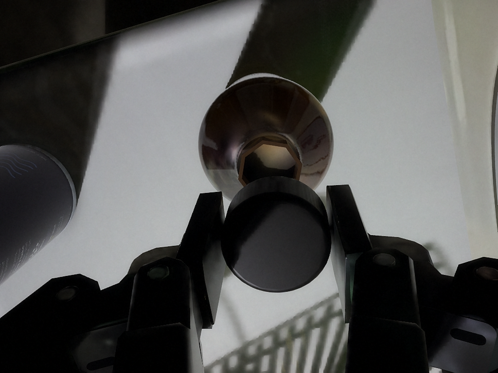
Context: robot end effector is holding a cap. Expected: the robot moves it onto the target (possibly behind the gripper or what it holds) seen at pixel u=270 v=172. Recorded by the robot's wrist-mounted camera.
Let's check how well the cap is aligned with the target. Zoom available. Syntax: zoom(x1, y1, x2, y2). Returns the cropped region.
zoom(190, 70, 400, 280)
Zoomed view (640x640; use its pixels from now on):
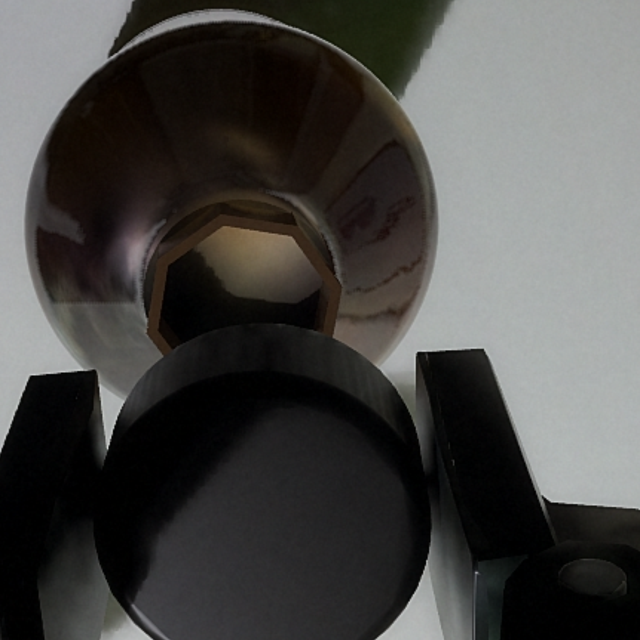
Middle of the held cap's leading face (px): (263,469)
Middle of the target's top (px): (243,310)
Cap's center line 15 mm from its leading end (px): (260,535)
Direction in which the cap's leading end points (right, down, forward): [0.08, -0.31, 0.95]

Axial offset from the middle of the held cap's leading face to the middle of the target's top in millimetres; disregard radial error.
Unclear from nearly end-on: about 31 to 50 mm. A side view would help.
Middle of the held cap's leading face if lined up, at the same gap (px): (258,407)
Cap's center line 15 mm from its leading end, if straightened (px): (271,527)
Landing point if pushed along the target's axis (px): (248,360)

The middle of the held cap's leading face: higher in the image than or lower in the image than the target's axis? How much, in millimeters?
Lower, 7 mm

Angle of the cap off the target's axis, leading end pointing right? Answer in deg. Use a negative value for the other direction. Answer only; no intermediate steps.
3.7

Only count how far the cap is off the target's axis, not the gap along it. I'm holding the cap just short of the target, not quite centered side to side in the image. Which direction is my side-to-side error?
Rightward.

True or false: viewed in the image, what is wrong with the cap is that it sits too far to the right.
True

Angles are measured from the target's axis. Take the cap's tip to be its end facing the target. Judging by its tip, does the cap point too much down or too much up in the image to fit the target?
up
